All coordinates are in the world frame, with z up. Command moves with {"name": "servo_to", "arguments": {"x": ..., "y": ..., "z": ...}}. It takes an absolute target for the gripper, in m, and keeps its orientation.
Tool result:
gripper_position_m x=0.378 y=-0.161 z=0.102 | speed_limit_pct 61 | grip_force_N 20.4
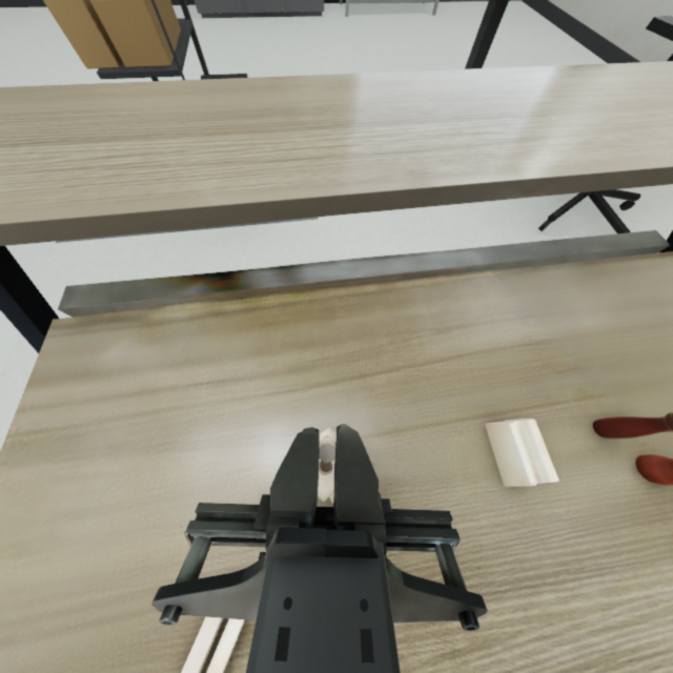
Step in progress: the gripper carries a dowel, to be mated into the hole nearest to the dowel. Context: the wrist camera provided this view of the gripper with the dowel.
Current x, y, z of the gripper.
x=0.378 y=-0.161 z=0.102
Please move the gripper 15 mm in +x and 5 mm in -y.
{"name": "servo_to", "arguments": {"x": 0.393, "y": -0.166, "z": 0.102}}
